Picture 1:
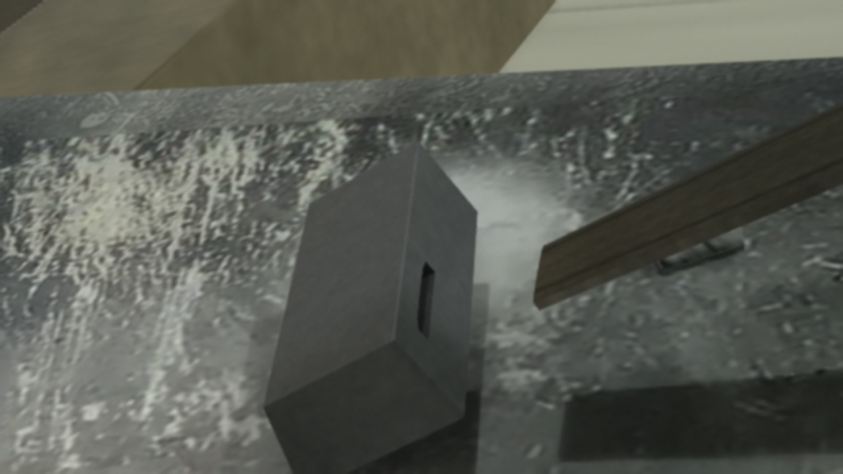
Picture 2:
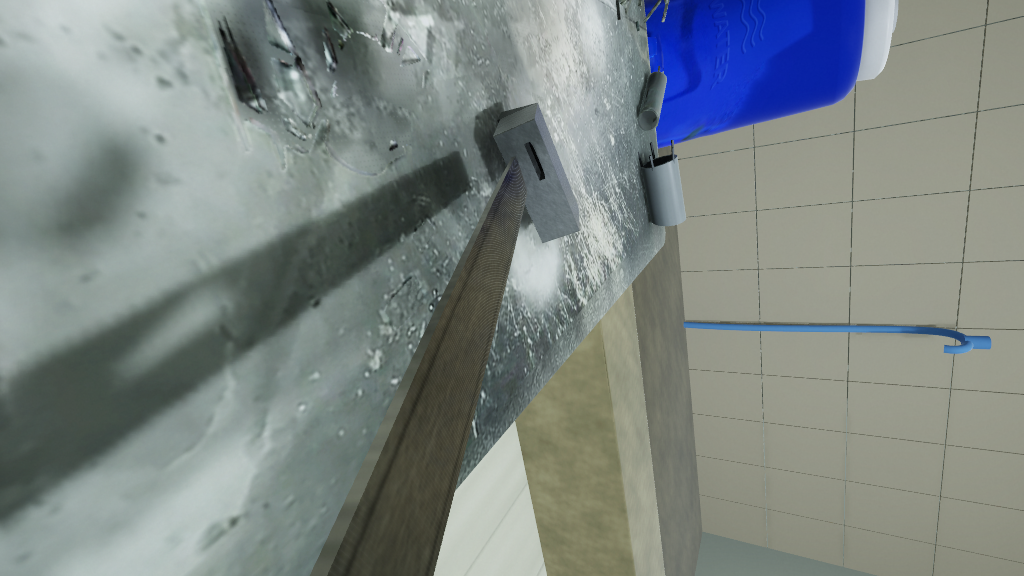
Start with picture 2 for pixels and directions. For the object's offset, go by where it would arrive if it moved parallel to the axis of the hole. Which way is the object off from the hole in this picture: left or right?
left
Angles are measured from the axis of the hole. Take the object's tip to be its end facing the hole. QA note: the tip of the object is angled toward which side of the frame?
Right
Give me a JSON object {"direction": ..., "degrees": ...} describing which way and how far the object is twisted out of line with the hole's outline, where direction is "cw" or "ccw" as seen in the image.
{"direction": "cw", "degrees": 6}
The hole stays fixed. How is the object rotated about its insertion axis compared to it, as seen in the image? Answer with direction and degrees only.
clockwise 6 degrees
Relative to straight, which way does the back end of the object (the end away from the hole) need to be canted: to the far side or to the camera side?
Far side
